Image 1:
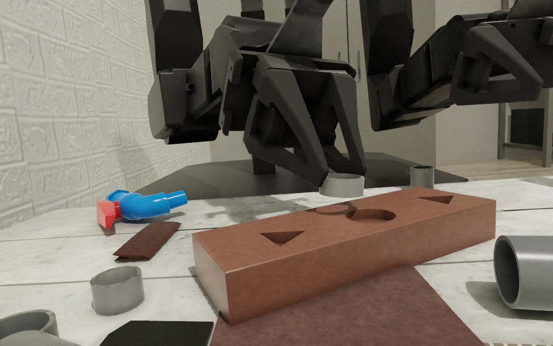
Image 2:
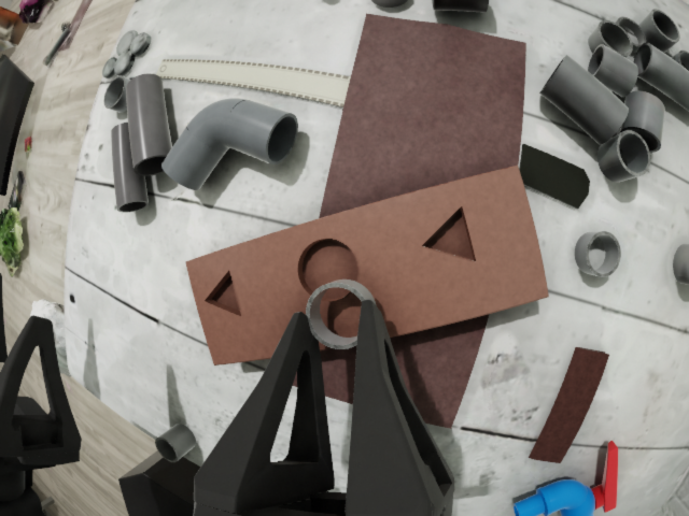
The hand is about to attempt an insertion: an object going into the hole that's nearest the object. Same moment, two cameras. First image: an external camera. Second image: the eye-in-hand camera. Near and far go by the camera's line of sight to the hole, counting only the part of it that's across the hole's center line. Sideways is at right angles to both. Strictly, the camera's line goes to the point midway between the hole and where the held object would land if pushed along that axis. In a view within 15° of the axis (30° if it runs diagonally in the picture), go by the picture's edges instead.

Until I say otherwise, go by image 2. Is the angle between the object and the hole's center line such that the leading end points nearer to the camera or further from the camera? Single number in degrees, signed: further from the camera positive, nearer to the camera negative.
-4
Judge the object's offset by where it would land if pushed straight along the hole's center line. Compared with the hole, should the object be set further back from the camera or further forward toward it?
Further back
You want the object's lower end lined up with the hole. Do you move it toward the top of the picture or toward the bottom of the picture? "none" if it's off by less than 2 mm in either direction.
Up
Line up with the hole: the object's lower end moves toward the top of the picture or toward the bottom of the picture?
Up
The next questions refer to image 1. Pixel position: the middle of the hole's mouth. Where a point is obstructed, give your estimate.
[370, 215]
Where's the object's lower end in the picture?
[341, 193]
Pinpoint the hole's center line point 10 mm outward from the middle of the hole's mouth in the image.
[369, 198]
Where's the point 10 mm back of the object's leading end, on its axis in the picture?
[341, 177]
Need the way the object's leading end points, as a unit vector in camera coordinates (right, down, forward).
[-0.01, 0.99, 0.13]
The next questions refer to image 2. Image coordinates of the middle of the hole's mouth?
[327, 270]
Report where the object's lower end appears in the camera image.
[345, 310]
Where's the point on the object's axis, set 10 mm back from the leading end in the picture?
[337, 316]
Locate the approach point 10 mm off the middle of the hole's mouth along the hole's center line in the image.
[320, 272]
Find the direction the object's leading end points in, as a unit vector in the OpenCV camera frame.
[0.31, -0.06, 0.95]
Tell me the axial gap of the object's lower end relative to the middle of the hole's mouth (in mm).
11.2
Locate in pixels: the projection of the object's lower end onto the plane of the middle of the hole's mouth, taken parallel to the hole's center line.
[351, 305]
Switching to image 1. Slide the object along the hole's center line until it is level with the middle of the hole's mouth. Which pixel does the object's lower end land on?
[341, 211]
